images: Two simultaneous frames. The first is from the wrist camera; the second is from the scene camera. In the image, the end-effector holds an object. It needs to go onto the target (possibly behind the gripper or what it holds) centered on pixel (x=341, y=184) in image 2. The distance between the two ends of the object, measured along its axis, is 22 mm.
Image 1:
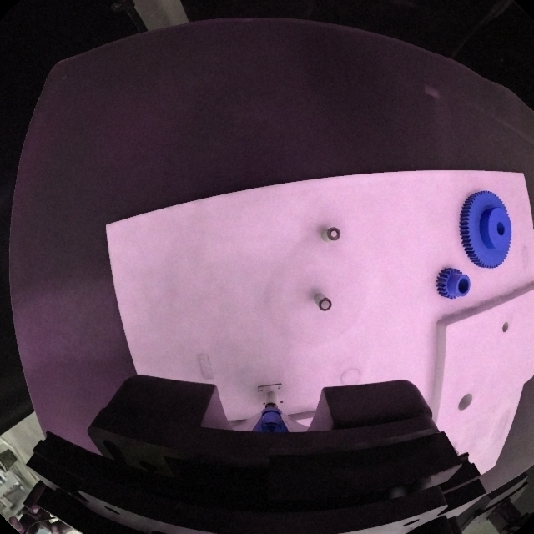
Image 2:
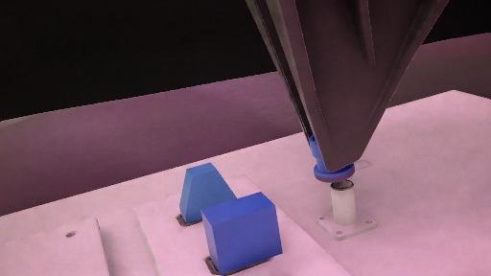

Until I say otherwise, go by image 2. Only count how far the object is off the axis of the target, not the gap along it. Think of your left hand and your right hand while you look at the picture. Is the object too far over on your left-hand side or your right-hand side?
It's too far over on the left-hand side.
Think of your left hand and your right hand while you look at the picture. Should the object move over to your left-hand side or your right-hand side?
It should move over to the right-hand side.
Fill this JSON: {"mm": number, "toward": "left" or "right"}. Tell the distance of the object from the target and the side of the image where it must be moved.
{"mm": 2.1, "toward": "right"}
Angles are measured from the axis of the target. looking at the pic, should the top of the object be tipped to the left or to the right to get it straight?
right
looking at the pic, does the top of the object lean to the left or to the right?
left
